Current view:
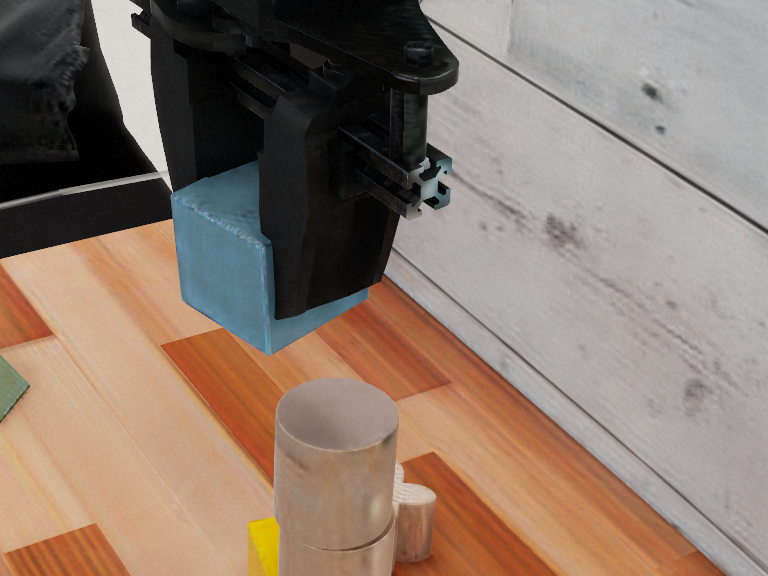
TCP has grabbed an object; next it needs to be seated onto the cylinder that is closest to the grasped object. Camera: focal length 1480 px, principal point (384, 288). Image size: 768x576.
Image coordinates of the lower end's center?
(275, 300)

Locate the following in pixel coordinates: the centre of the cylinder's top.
(337, 412)

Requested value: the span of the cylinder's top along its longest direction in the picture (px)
124 px

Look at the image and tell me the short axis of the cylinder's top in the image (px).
74 px

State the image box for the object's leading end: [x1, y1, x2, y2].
[180, 247, 370, 359]

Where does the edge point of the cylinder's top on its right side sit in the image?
(400, 414)

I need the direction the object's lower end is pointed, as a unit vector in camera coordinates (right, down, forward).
[0.00, 0.81, 0.58]

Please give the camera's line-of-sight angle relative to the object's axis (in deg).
54°

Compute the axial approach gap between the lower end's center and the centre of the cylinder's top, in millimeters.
33 mm

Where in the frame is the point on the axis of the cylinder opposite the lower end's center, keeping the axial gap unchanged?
(343, 293)

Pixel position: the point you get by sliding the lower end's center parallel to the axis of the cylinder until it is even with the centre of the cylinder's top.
(272, 420)

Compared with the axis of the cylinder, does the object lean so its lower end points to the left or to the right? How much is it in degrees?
right, 3°

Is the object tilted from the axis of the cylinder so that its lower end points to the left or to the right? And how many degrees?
right, 3°

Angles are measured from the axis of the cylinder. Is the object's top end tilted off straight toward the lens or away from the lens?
Toward the lens, 3 degrees.

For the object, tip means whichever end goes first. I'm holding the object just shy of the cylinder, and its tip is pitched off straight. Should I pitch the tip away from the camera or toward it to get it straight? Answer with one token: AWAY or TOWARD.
TOWARD

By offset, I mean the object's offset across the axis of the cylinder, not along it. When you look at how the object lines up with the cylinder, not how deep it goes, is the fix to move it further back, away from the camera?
Yes

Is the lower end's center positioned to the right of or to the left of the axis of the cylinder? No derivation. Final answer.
left

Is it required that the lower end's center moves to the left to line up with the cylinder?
no
